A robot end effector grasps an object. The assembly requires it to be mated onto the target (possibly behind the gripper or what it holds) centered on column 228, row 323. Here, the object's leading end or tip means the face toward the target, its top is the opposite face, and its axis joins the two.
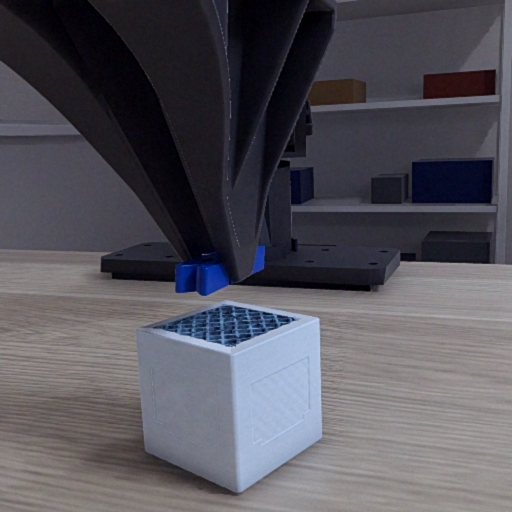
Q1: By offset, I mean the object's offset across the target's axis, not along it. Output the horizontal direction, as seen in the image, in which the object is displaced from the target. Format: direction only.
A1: left

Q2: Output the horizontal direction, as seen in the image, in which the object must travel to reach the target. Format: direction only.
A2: right

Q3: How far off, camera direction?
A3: 6.3 mm too far from the camera.

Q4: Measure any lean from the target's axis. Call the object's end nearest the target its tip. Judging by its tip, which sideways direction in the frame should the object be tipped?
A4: Right

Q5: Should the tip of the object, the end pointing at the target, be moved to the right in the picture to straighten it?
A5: Yes

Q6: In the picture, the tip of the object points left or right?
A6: left
